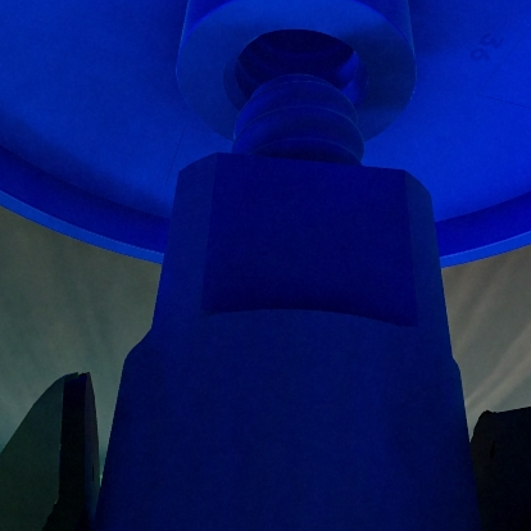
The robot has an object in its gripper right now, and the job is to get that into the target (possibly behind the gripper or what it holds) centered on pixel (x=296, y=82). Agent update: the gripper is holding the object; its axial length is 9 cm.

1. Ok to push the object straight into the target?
Yes. It's lined up and straight, so push it straight in.
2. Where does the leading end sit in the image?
(298, 106)
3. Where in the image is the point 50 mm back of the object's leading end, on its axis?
(290, 391)
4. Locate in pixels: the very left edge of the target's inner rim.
(225, 80)
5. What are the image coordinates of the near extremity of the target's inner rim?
(298, 28)
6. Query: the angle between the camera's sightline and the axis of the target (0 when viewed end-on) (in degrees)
46.0 degrees
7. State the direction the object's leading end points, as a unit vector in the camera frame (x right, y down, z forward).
[0.02, -0.76, 0.65]
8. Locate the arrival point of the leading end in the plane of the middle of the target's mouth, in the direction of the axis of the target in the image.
(299, 82)
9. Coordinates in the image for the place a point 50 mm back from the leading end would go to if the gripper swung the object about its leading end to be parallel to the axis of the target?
(290, 392)
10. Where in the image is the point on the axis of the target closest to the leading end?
(296, 106)
